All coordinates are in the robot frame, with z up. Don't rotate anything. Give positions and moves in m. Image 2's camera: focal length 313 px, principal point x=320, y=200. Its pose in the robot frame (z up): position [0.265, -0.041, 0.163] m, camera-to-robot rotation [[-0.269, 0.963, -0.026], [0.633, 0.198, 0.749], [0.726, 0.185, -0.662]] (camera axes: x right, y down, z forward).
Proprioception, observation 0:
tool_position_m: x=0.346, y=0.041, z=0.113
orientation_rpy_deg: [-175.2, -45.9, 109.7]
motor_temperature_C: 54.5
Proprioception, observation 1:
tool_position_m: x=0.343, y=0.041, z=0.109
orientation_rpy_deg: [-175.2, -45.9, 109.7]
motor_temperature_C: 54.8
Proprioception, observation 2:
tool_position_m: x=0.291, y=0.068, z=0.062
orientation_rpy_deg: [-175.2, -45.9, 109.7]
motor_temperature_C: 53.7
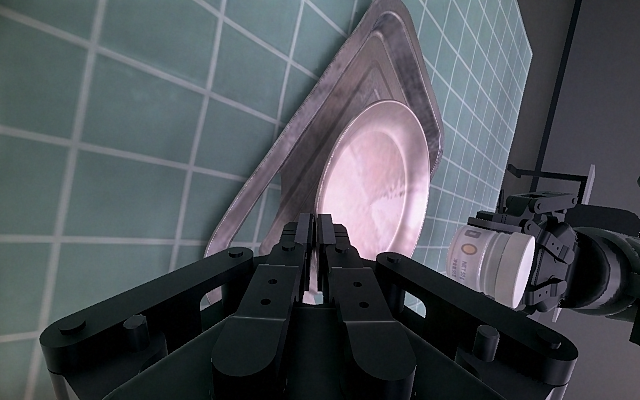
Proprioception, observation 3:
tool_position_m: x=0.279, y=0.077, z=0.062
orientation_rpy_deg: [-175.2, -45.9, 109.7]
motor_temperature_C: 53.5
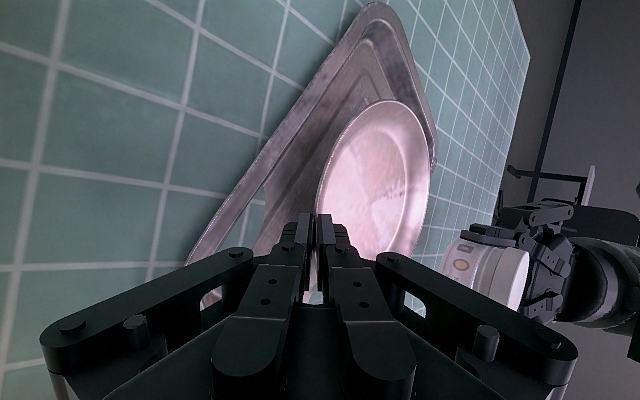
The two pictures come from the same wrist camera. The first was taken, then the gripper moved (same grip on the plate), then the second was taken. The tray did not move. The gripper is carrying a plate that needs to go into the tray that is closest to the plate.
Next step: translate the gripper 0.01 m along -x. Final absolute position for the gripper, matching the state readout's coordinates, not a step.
x=0.269, y=0.077, z=0.062
